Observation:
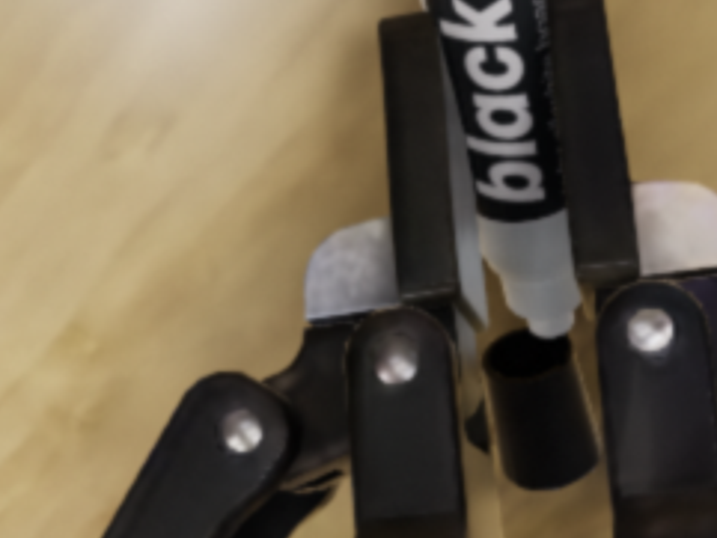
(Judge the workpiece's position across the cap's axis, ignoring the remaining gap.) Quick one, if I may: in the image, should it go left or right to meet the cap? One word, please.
left
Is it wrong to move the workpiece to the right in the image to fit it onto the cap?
Yes
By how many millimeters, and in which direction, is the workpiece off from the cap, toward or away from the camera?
10 mm toward the camera
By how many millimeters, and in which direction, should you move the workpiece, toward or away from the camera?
10 mm away from the camera
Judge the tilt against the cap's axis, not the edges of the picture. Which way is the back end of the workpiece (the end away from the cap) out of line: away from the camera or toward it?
Toward it
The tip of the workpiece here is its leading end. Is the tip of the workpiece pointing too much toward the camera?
No
